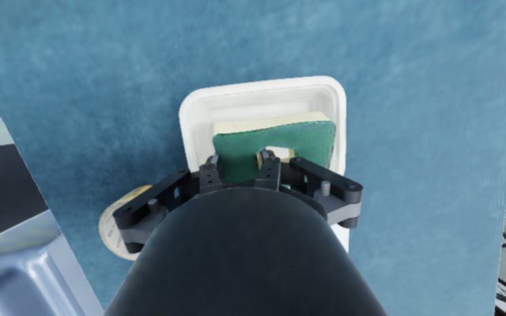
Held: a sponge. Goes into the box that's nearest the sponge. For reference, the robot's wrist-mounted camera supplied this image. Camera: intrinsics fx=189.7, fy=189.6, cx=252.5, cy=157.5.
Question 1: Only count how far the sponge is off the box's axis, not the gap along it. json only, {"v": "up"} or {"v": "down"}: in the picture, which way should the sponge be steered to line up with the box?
{"v": "up"}
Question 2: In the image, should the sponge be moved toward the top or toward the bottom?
Top
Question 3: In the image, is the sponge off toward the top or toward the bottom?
Bottom
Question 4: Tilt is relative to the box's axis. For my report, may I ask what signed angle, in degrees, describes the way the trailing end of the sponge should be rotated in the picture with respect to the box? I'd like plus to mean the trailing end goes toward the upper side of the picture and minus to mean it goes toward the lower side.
+19°
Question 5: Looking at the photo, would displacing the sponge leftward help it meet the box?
Yes
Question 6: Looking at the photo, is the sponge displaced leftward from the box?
No
